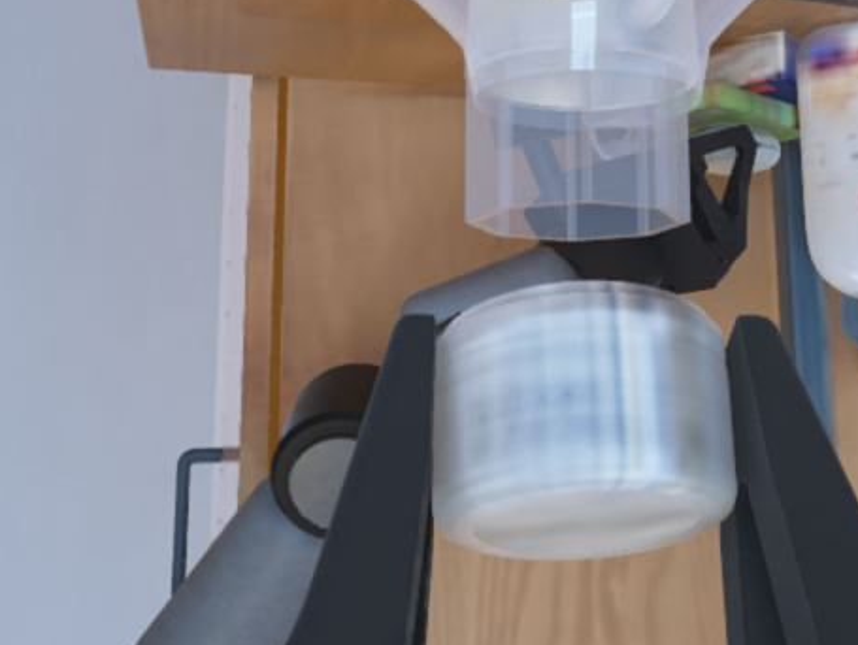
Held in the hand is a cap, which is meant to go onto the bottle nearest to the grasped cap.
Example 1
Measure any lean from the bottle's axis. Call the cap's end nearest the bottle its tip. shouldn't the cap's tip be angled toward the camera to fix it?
yes
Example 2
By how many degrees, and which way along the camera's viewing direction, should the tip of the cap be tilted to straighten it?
17° toward the camera
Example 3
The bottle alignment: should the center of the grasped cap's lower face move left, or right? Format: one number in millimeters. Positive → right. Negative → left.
0.4
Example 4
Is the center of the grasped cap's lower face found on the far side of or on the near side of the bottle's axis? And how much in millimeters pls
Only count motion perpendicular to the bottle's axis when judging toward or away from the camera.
6.0 mm to the near side
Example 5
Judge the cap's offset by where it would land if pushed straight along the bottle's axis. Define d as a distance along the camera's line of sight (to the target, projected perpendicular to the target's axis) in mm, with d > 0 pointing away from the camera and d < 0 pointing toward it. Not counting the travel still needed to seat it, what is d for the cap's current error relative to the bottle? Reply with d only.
-6.0
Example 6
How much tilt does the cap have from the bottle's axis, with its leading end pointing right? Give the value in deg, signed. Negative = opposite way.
-2
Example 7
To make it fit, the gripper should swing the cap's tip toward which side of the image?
Right
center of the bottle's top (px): [578, 222]
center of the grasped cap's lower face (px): [576, 333]
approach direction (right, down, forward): [-0.03, -0.97, 0.24]
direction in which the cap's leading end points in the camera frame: [-0.08, -0.86, 0.51]
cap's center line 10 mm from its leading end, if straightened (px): [578, 434]
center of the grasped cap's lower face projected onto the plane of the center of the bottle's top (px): [575, 211]
